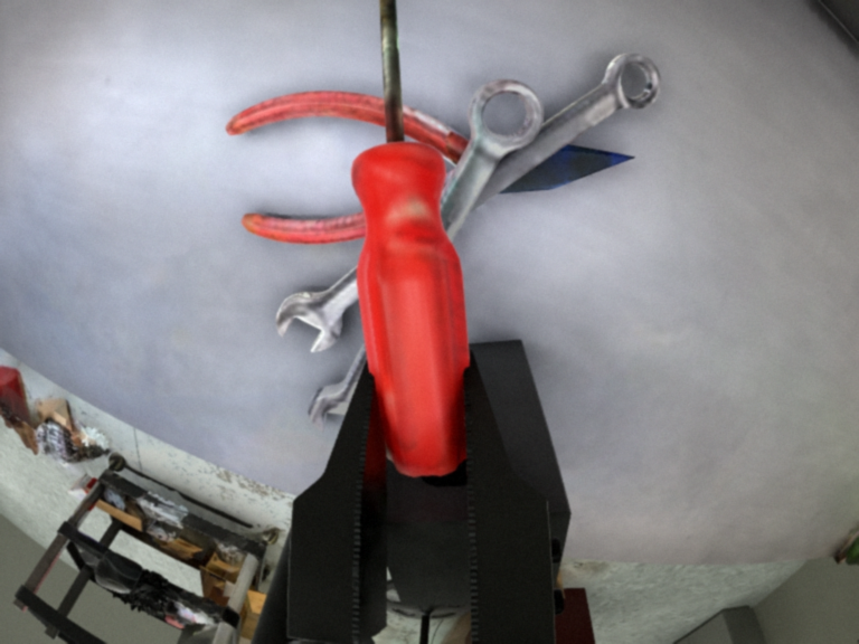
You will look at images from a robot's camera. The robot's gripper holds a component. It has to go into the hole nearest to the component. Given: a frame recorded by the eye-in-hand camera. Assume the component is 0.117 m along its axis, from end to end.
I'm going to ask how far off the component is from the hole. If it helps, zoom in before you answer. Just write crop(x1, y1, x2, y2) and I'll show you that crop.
crop(120, 130, 630, 640)
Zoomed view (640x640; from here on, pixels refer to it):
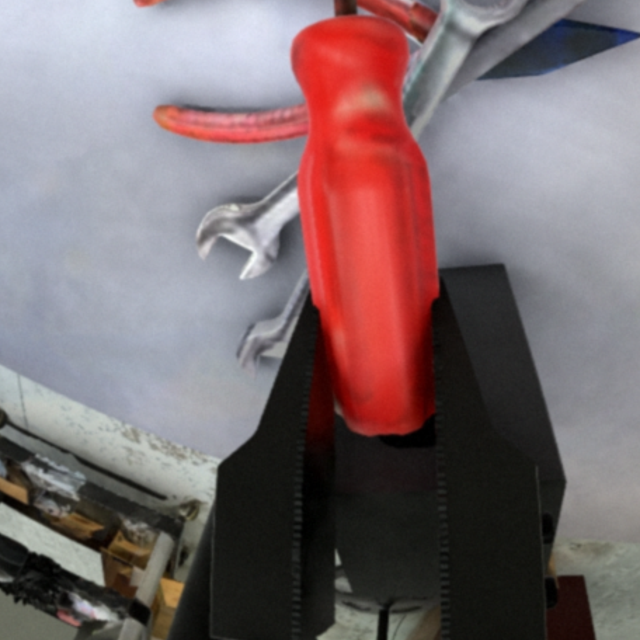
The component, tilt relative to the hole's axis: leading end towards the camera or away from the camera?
Towards
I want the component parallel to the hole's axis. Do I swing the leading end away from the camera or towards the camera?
Away
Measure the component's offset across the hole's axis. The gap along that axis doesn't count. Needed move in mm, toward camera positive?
-13 mm
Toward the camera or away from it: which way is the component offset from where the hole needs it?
Toward
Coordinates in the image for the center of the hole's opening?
(417, 411)
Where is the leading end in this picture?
(389, 417)
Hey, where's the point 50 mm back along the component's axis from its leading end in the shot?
(359, 136)
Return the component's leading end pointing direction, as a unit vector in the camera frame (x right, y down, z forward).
[0.10, 0.97, 0.22]
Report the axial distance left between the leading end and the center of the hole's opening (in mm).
12 mm
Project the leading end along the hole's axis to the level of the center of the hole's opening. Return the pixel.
(396, 458)
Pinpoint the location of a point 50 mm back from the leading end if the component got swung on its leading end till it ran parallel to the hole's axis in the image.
(349, 147)
